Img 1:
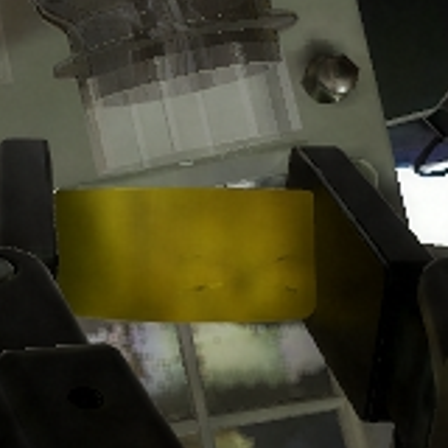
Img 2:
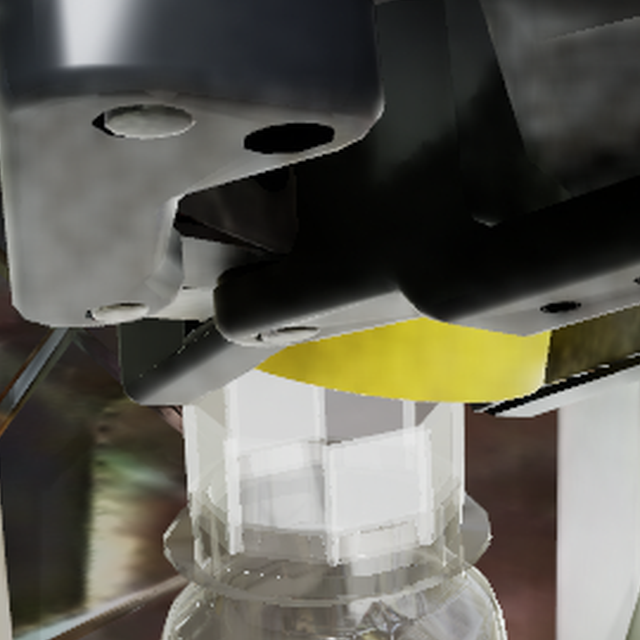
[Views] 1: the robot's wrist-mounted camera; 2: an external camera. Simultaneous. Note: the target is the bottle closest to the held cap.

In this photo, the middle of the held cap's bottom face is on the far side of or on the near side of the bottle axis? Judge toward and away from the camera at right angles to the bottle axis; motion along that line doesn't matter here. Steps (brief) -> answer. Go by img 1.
Img 1: leading end at (181, 191), bottle at (197, 154)
Img 2: leading end at (374, 359), bottle at (322, 397)
Let g be the gap along the axis, d the offset away from img 1's camera, and s the offset to the right in img 1
s ≈ -3.2 mm
In img 1 it looks 4.5 mm out along the axis: 1.0 g + 0.05 d = 4.5
In img 2 it looks 5.5 mm across the axis (right is positive): -0.59 d - 0.81 s = 5.5
Solving: g = 4.7 mm, d = -4.9 mm
Answer: Near side

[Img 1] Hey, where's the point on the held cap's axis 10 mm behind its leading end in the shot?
(182, 266)

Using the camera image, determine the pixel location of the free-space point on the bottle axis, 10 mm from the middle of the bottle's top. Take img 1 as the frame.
(212, 225)

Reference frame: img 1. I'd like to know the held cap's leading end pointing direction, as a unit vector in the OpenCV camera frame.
[0.01, -0.99, 0.13]

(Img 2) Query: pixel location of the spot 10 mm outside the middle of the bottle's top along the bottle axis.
(319, 306)

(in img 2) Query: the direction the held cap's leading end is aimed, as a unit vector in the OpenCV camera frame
[-0.12, 0.96, 0.25]

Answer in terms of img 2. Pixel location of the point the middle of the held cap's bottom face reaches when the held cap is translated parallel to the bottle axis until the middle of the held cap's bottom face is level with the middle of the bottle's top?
(375, 403)

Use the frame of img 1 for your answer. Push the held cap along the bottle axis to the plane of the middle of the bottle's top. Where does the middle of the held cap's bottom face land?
(173, 156)
